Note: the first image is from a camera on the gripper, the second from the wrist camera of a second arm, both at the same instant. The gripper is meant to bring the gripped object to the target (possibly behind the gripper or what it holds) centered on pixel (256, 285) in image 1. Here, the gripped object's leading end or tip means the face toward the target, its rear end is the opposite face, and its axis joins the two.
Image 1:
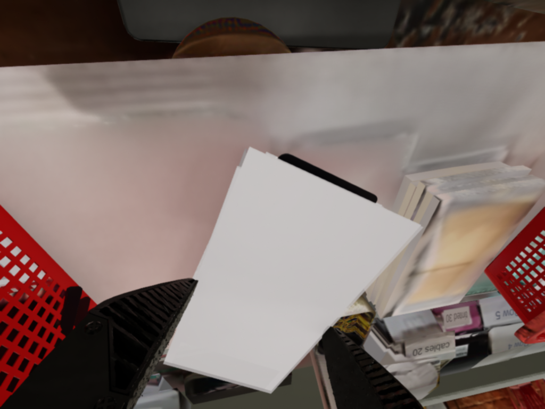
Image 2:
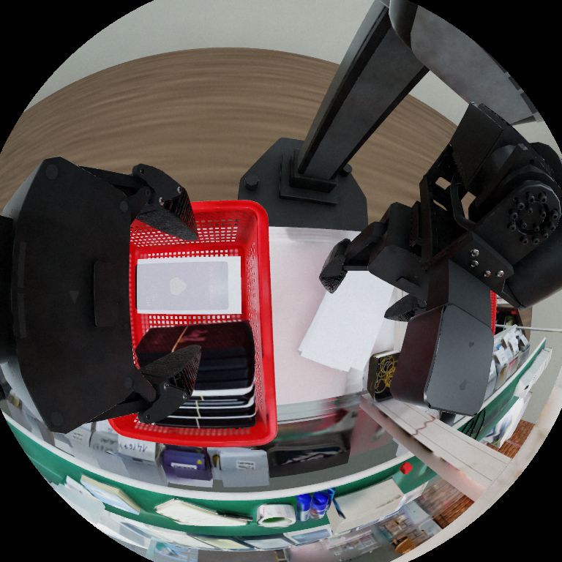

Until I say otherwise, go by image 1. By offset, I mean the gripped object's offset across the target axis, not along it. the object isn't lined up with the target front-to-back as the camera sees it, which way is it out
forward, toward the camera
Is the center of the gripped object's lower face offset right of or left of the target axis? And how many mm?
Right, 3 mm
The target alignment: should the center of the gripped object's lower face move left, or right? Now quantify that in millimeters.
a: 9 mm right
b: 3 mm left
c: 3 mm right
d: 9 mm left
b
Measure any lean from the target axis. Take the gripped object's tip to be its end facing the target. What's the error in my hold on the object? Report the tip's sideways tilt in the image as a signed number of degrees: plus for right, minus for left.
11°
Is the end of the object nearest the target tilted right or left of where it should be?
right
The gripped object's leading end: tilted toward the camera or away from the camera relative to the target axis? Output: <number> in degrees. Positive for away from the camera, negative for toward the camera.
10
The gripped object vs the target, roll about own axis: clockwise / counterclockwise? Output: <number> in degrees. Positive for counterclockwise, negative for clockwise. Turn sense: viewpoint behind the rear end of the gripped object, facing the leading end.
-1
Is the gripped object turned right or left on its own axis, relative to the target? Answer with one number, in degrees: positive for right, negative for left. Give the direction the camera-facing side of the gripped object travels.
1
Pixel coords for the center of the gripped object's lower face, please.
(263, 308)
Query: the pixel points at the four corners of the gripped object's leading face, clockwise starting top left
(249, 146), (420, 224), (271, 390), (164, 360)
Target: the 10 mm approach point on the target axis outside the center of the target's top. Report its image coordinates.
(257, 297)
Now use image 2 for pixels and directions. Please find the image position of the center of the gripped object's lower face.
(359, 303)
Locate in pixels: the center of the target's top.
(348, 312)
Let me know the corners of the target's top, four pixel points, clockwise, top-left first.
(345, 249), (387, 273), (348, 372), (300, 356)
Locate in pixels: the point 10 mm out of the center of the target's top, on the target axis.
(351, 313)
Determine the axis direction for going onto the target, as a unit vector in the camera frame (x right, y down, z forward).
[-0.17, 0.05, 0.98]
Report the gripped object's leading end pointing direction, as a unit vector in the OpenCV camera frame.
[0.02, 0.21, 0.98]
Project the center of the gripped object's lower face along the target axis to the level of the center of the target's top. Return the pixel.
(350, 302)
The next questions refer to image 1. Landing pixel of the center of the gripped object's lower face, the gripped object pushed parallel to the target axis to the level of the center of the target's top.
(259, 272)
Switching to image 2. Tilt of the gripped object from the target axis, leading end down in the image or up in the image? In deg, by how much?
Down, 8 deg
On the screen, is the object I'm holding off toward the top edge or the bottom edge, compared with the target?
top
